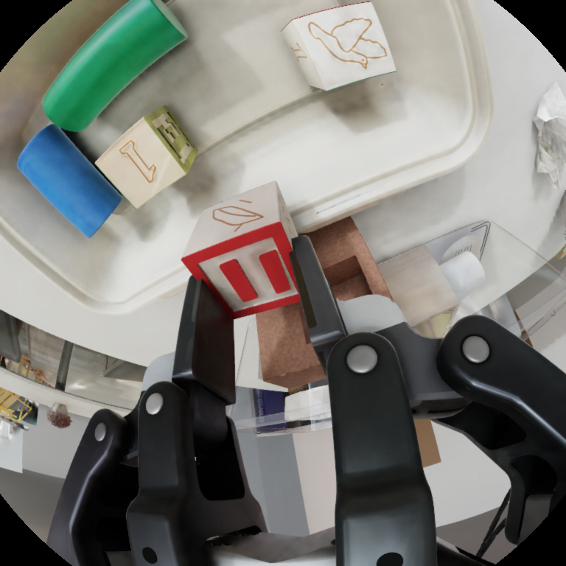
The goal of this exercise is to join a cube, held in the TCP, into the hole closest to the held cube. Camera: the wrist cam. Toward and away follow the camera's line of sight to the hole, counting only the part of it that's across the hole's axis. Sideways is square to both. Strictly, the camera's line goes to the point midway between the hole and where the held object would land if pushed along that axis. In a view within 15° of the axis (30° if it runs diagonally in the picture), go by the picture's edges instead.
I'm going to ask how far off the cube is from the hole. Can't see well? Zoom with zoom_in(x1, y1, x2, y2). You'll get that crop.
zoom_in(130, 140, 410, 420)
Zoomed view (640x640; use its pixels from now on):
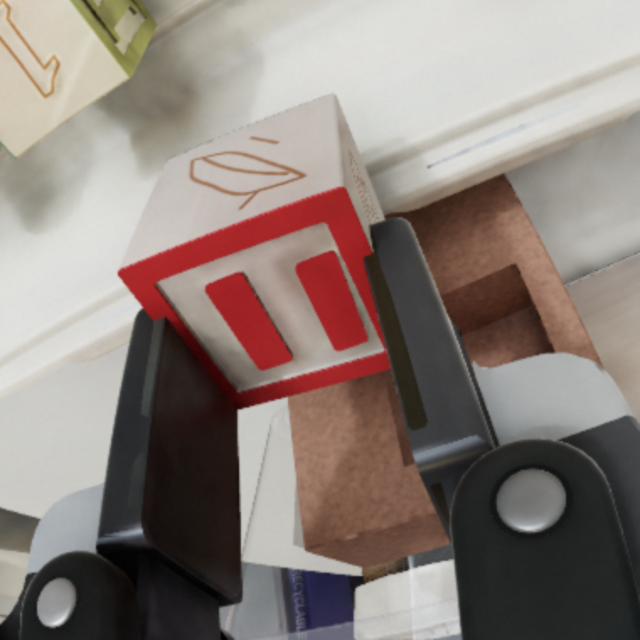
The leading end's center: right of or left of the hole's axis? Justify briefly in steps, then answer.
Leading end at (316, 319), hole at (464, 359)
Gap along the axis ≈ 31.5 mm
Pushed straight in, it lands at (394, 394)
Its miss has a component of 75.7 px left
Scale that way ≈ 4.9 px/mm
Offset = 75.7 / 4.9 = 15.4 mm
=> Left
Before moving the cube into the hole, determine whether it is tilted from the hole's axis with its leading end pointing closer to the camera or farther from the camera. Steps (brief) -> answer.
If it were straight, the cube would be seen about 45° from end-on
It's seen about 50° from end-on
Its tail end leans 50 - 45 = 5° farther from the camera, so its leading end points closer to the camera
=> Closer
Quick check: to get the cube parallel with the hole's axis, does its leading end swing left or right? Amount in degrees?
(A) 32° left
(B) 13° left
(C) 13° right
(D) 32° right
C
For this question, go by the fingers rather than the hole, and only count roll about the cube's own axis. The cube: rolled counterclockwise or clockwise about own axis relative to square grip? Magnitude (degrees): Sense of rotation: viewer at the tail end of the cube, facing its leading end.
5° clockwise
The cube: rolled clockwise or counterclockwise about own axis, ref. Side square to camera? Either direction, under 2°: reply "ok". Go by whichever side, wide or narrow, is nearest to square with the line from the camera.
Clockwise
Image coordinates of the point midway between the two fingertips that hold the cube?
(290, 309)
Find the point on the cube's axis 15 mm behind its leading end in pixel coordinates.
(278, 250)
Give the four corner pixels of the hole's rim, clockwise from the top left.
(373, 326), (515, 262), (575, 401), (404, 467)
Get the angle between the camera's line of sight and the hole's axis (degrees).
32
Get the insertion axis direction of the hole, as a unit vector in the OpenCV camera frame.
[0.47, 0.48, 0.74]
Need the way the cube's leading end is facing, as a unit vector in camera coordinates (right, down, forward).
[0.33, 0.67, 0.67]
